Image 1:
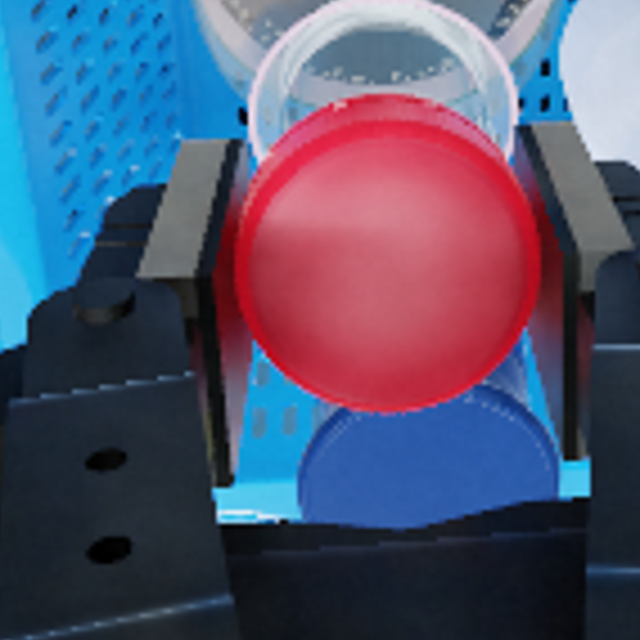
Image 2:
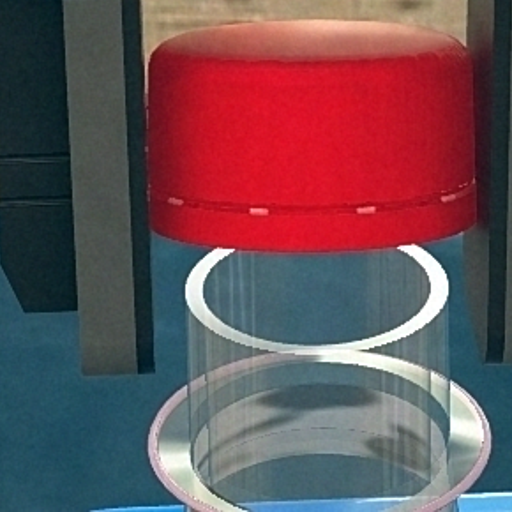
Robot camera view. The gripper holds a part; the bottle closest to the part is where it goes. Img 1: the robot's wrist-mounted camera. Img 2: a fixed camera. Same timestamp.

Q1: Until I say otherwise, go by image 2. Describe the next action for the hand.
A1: Tilt the part's back end 18° to the near side, pivoting on its leading end. Move the part 1.2 mm to the far side. Then push it straight on.
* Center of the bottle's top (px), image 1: (387, 187)
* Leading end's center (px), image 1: (385, 232)
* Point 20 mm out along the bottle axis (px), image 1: (391, 285)
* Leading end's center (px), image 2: (311, 221)
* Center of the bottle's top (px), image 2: (316, 287)
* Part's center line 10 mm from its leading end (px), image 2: (310, 114)
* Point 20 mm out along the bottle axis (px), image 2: (312, 96)
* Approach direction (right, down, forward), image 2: [0.02, 0.90, 0.44]
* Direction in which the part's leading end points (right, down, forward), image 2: [0.01, 0.99, 0.14]
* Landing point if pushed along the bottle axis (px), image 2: (313, 293)
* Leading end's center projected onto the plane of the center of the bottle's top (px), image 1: (384, 196)
